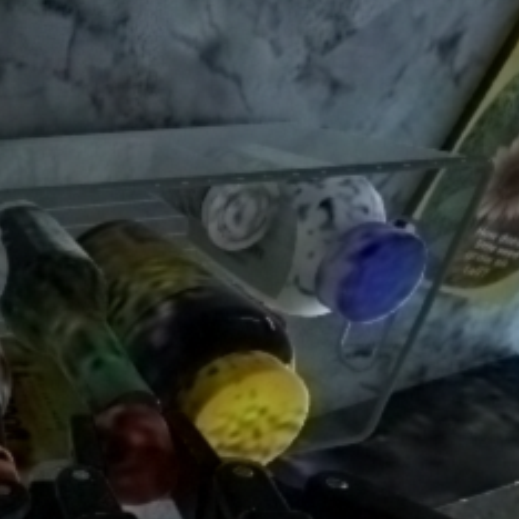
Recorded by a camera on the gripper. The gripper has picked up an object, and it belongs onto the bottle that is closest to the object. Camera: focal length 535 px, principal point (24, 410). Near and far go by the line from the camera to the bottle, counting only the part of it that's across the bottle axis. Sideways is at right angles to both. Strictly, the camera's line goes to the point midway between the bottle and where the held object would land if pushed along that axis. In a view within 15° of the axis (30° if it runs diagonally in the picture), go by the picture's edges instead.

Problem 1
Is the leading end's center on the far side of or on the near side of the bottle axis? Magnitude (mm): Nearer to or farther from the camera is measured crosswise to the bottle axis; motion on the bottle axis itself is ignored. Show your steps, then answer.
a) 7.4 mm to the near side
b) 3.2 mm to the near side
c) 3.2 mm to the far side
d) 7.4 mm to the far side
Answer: Leading end at (126, 435), bottle at (130, 418)
Gap along the axis ≈ 8.9 mm
Pushed straight on, it lands at (116, 418)
Its miss has a component of 7.3 px to the near side
Scale that way ≈ 2.28 px/mm
Offset = 7.3 / 2.28 = 3.2 mm
=> b
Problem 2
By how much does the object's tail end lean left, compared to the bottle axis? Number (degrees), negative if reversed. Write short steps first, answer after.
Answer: Leading end at (126, 435)
10 mm back along its center line: (131, 457)
If it were straight, that would be at (139, 455)
The difference has a component of 7.1 px left
At about 3.44 px/mm, that's 7.1 / 3.44 = 2.1 mm
Its tail end leans asin(2.1 / 10) = 12° that way, so its leading end points right
=> 12
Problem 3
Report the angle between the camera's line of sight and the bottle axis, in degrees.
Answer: 43
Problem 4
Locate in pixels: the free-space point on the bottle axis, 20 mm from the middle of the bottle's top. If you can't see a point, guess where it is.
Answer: (156, 457)
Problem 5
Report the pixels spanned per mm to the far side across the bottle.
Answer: 2.3
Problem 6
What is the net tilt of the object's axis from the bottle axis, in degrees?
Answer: 12
